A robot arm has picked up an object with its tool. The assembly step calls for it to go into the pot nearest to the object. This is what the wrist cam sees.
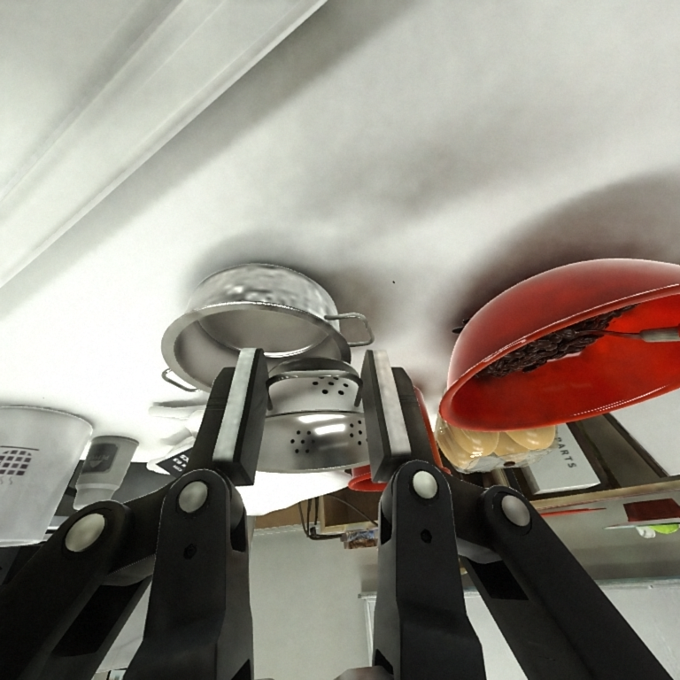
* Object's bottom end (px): [313, 382]
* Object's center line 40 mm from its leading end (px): [314, 450]
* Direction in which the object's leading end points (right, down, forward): [-0.08, -0.79, 0.61]
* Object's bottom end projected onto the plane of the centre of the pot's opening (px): [313, 376]
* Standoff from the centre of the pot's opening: 4.0 mm
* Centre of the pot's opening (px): [263, 365]
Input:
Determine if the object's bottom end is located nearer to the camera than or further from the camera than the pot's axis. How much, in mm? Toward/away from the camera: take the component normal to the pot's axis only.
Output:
Further, 11.6 mm
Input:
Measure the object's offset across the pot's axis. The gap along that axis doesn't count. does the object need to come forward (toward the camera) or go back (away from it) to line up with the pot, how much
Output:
forward, 11.6 mm
